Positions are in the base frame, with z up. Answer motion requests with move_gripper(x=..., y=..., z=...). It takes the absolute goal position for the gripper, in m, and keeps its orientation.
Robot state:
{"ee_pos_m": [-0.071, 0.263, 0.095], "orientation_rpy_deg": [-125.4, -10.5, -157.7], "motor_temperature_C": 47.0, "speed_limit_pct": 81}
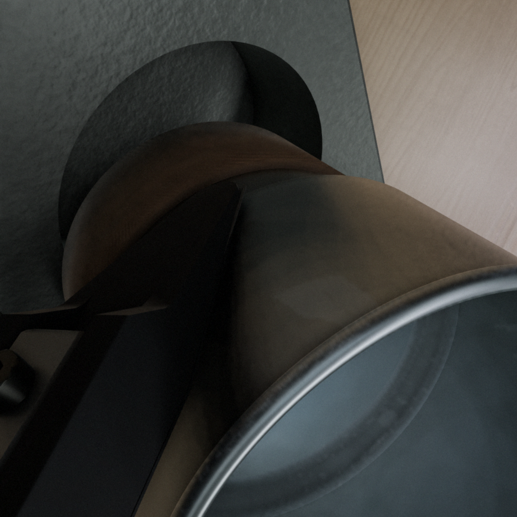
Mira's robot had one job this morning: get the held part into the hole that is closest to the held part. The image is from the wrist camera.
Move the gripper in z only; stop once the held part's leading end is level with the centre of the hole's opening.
move_gripper(x=-0.071, y=0.263, z=0.085)
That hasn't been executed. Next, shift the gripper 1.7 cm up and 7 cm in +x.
move_gripper(x=-0.001, y=0.263, z=0.112)
